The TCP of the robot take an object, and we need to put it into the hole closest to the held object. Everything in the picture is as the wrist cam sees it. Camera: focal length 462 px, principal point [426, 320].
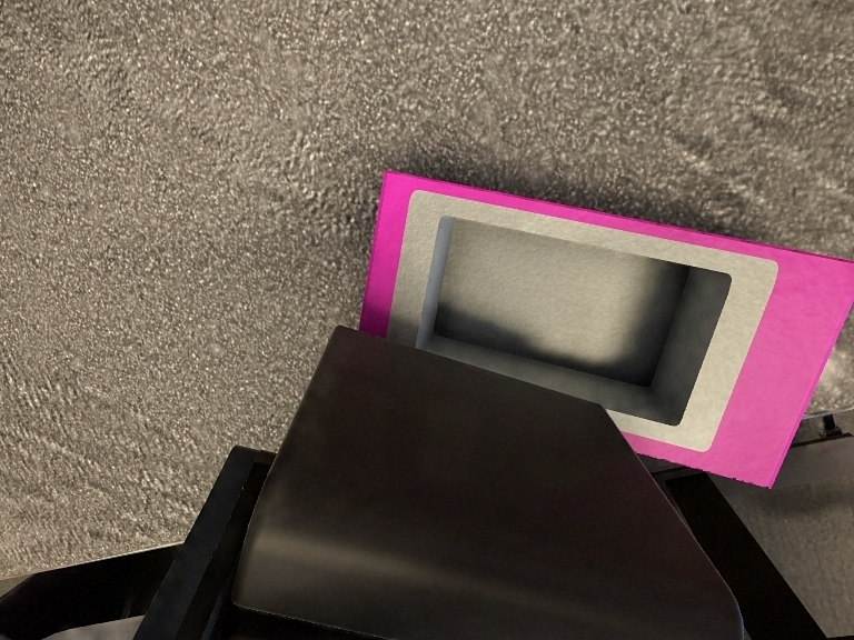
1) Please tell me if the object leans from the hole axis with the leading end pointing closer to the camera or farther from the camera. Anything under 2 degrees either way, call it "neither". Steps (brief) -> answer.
If it were straight, the object would be seen about 27° from end-on
It's seen about 34° from end-on
Its rear end leans 34 - 27 = 7° farther from the camera, so its leading end points closer to the camera
Final answer: closer

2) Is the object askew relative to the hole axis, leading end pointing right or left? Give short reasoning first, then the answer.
Leading end at [449, 430]
50 mm back along its center line: [467, 613]
If it were straight, that would be at [399, 572]
The difference has a component of 71.6 px right
At about 6.41 px/mm, that's 71.6 / 6.41 = 11.2 mm
Its rear end leans asin(11.2 / 50) = 13° that way, so its leading end points left
Final answer: left

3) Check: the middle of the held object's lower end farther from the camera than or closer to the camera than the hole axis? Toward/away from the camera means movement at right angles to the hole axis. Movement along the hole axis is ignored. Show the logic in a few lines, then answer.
Leading end at [449, 430], hole at [559, 320]
Gap along the axis ≈ 10.8 mm
Pushed straight in, it lands at [455, 413]
Its miss has a component of 106.6 px farther from the camera
Scale that way ≈ 3.53 px/mm
Offset = 106.6 / 3.53 = 30.2 mm
Final answer: farther

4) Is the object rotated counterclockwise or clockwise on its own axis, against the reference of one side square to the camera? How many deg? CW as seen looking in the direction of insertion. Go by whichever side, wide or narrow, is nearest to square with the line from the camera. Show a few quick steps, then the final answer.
Across its leading end, its midline runs from [315, 393] to [572, 465]
Square to the camera, that would run from [314, 443] to [585, 417]
So it's rolled about 25° clockwise
Final answer: clockwise, 25 degrees

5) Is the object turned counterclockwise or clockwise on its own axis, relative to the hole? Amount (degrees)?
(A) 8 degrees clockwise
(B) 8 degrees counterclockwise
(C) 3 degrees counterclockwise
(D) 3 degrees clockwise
A

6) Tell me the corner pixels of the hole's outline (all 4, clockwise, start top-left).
[440, 214], [735, 274], [679, 427], [412, 359]

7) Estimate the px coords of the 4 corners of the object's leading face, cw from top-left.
[336, 322], [605, 404], [542, 520], [297, 455]

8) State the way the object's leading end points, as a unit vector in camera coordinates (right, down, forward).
[-0.01, -0.35, 0.94]

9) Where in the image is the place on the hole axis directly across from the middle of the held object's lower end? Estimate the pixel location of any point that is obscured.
[562, 330]
